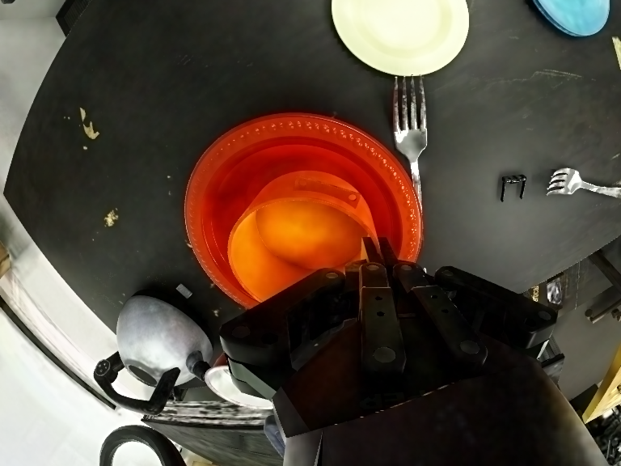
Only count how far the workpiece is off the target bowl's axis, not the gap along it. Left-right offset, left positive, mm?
-9.0 mm
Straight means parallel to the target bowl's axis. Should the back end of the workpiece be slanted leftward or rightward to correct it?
It should be slanted leftward.
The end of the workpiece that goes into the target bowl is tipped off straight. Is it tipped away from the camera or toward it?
toward
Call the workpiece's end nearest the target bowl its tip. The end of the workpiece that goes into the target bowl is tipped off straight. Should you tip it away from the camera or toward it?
away
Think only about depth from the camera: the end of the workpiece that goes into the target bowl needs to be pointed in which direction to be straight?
Away from the camera
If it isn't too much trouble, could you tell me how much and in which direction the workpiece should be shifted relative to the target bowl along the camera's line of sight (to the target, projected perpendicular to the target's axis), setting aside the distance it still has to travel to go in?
16.4 mm away from the camera
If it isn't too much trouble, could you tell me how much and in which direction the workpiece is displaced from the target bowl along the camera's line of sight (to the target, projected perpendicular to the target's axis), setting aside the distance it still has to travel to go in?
16.4 mm toward the camera
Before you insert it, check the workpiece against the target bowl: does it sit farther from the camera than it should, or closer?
Closer
